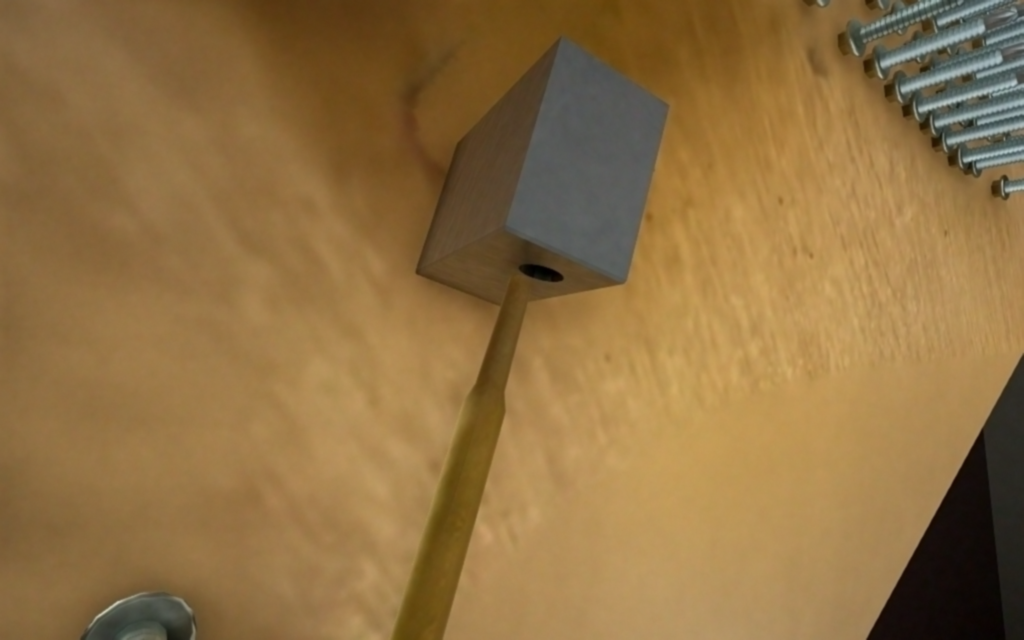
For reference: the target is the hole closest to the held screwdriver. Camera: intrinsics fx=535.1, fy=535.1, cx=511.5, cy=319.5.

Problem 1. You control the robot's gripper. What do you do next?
Tilt the held screwdriver's rear end 5 degrees further from the camera, pivoting on its leading end. Move the held screwdriver 2.6 mm to the right. Then push it straight in.

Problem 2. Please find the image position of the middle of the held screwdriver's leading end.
[521, 279]

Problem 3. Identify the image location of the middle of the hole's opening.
[541, 273]

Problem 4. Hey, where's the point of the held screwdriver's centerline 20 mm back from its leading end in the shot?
[483, 409]

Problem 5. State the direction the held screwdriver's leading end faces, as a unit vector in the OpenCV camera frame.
[0.27, -0.92, 0.27]

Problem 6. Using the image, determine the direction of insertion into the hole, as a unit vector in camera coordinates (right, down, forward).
[0.27, -0.94, 0.19]

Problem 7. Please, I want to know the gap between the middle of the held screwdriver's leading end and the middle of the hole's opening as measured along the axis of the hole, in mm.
1.8 mm

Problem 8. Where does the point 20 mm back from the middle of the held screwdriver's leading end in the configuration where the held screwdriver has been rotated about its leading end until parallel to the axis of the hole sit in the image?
[484, 410]

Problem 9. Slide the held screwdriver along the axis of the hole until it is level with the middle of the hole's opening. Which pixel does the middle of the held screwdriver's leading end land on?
[524, 268]

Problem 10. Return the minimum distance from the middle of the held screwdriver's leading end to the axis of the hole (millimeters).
2.6 mm

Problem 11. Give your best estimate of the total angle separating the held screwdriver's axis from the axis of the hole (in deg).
5 degrees
